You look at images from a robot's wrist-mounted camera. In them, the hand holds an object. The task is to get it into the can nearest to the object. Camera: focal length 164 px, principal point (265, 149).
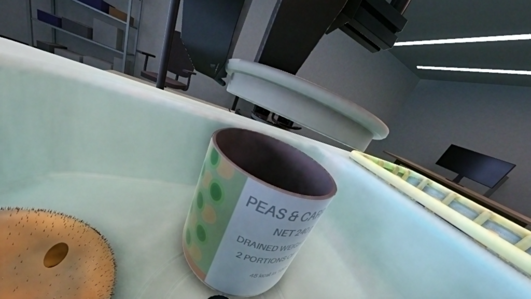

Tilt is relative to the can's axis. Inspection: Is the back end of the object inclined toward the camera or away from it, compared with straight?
The back end is inclined 6° away from the camera.
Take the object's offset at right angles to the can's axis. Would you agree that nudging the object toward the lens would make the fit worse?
Yes
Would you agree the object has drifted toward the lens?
Yes
